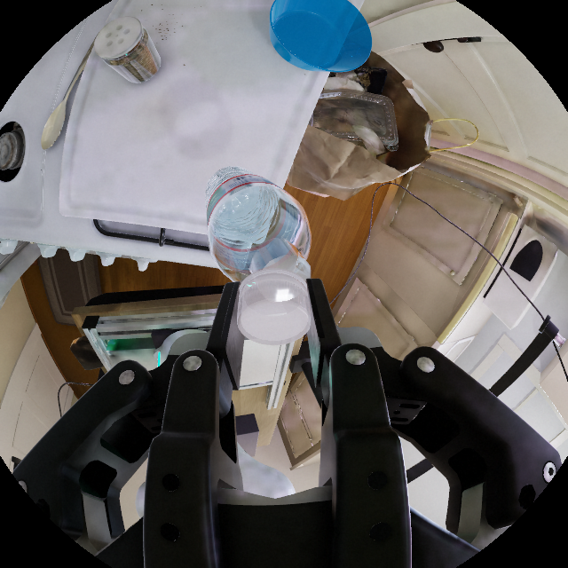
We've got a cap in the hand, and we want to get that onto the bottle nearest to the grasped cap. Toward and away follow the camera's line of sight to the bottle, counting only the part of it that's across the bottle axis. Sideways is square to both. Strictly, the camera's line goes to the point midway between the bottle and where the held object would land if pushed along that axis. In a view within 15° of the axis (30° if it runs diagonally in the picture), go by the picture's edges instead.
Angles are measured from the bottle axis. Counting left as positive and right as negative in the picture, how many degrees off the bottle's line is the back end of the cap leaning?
16°
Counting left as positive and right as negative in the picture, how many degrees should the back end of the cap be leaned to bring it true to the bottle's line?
-16°
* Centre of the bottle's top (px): [285, 279]
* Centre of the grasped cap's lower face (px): [273, 296]
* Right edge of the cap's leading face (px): [308, 285]
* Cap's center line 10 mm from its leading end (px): [274, 315]
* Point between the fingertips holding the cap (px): [274, 300]
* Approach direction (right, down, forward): [-0.31, -0.55, 0.77]
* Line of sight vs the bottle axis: 39 degrees
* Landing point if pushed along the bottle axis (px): [268, 284]
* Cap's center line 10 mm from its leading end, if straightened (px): [281, 312]
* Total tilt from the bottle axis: 16 degrees
